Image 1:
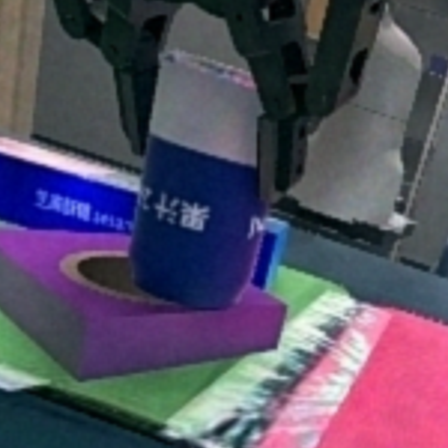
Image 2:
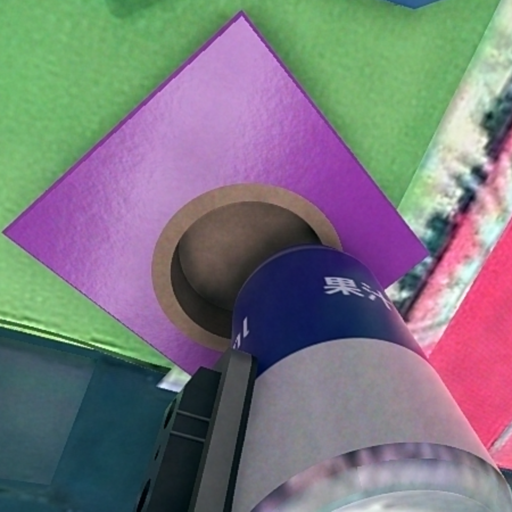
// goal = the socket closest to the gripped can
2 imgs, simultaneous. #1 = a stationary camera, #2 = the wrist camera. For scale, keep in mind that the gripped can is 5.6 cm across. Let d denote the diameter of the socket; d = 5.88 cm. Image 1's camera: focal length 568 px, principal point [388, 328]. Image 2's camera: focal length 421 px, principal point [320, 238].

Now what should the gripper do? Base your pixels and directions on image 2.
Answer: Shift the gripped can 19 mm left and 14 mm toward the camera. Then guide it straight in.

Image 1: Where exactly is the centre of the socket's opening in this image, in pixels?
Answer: [145, 276]

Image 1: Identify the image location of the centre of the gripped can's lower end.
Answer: [187, 288]

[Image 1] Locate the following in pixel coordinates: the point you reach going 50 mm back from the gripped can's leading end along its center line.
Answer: [209, 185]

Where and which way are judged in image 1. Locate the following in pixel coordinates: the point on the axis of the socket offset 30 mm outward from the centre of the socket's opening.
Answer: [155, 216]

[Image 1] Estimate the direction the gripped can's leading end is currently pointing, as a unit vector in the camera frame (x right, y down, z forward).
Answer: [-0.29, 0.91, 0.29]

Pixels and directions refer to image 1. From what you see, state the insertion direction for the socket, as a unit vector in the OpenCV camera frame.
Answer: [-0.29, 0.91, 0.30]

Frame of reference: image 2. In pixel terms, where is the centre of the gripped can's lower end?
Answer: [306, 301]

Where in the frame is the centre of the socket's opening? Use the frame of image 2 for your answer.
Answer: [251, 275]

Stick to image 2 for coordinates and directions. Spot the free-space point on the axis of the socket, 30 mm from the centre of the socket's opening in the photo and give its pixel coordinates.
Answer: [252, 318]

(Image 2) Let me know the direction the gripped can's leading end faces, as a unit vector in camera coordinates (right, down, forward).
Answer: [-0.17, -0.36, 0.92]

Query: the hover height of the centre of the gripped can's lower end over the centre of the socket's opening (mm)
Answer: 2 mm

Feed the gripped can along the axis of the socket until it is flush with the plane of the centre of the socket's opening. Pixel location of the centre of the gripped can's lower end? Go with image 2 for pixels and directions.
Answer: [305, 298]

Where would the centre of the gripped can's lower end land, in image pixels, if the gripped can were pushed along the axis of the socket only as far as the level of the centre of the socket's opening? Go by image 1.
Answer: [186, 292]

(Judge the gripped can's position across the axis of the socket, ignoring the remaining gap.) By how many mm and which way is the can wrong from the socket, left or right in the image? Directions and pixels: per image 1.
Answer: 20 mm right
